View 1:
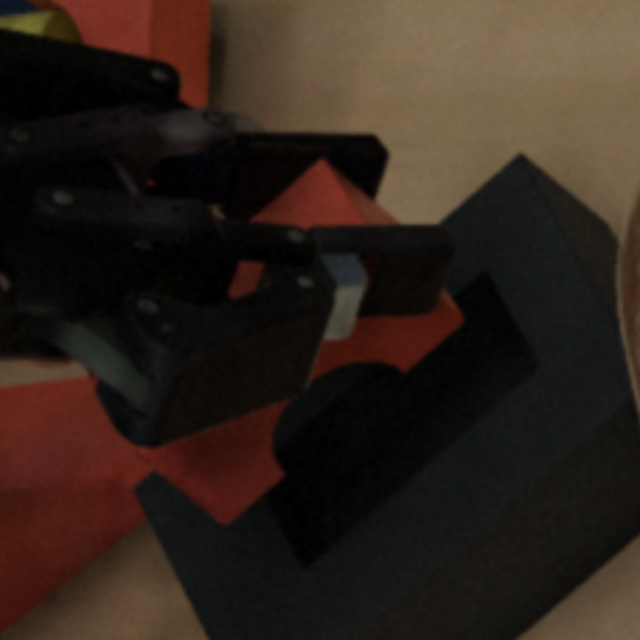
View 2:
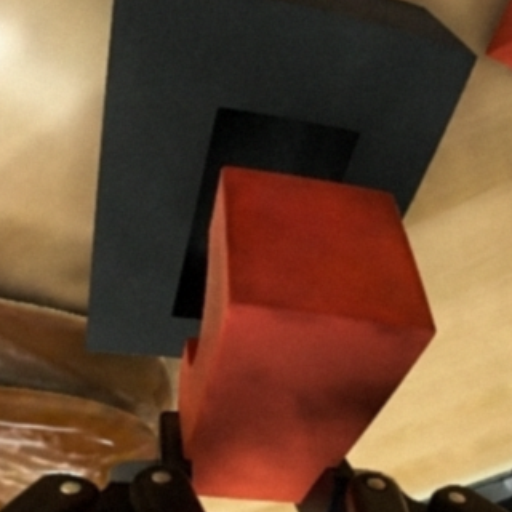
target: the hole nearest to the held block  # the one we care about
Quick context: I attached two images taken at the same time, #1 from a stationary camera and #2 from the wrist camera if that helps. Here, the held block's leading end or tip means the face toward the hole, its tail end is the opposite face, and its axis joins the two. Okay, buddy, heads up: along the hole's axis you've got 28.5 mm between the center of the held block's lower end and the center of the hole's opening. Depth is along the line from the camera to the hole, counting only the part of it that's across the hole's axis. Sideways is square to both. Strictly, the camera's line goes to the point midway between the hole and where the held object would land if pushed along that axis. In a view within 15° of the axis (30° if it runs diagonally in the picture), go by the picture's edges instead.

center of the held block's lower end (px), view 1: (315, 376)
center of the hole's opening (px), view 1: (394, 419)
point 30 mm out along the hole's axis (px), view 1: (319, 362)
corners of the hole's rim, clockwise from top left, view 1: (251, 471), (485, 268), (540, 366), (302, 571)
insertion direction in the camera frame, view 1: [0.57, 0.43, 0.70]
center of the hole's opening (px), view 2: (256, 233)
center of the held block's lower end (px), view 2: (270, 297)
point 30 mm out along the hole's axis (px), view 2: (271, 310)
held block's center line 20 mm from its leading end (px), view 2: (276, 363)
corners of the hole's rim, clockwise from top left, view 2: (217, 106), (360, 132), (281, 327), (171, 316)
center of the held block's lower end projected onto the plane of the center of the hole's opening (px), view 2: (255, 224)
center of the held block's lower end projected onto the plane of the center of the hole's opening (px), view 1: (386, 430)
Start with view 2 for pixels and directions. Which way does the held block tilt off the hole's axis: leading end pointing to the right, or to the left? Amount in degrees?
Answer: 4° right
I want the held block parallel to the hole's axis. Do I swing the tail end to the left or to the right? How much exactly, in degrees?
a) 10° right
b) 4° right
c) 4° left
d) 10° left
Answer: b
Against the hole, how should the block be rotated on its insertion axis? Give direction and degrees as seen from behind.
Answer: Clockwise 3°
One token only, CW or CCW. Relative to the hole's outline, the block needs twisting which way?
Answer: CW
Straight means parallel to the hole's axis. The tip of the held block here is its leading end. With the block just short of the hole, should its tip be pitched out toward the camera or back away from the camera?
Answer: Back away from the camera
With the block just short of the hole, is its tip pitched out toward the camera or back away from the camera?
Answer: Out toward the camera
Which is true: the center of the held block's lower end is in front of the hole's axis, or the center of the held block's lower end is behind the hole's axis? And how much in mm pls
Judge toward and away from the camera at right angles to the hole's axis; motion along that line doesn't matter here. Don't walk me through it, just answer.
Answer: 3.2 mm in front
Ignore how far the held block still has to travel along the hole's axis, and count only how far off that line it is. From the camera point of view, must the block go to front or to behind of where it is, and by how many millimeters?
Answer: To behind, 3.2 mm
